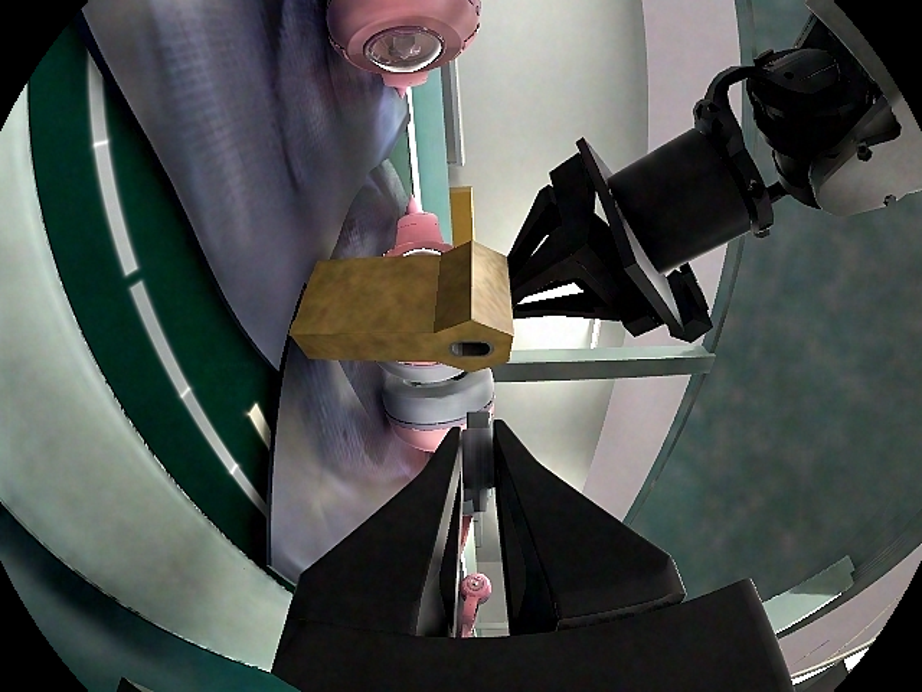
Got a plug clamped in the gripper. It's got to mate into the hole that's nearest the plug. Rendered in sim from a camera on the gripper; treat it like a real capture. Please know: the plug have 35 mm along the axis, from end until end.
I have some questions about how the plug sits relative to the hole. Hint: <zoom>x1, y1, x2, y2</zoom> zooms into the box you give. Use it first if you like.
<zoom>290, 230, 590, 530</zoom>
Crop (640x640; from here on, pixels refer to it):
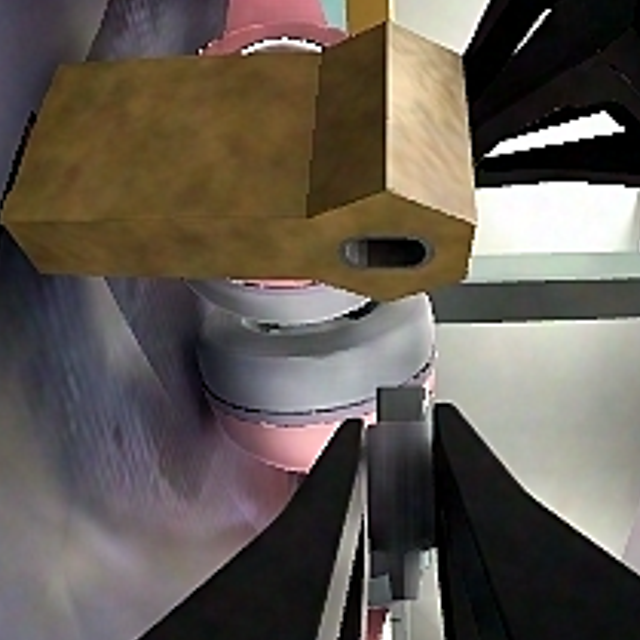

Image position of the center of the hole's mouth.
[386, 253]

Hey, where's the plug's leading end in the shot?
[400, 388]

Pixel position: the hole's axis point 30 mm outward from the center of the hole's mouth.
[385, 402]

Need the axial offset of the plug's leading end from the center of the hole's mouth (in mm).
28

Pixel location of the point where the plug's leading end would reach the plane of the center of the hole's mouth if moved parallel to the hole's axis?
[400, 247]

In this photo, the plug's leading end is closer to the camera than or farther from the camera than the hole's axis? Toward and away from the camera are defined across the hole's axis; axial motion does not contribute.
closer
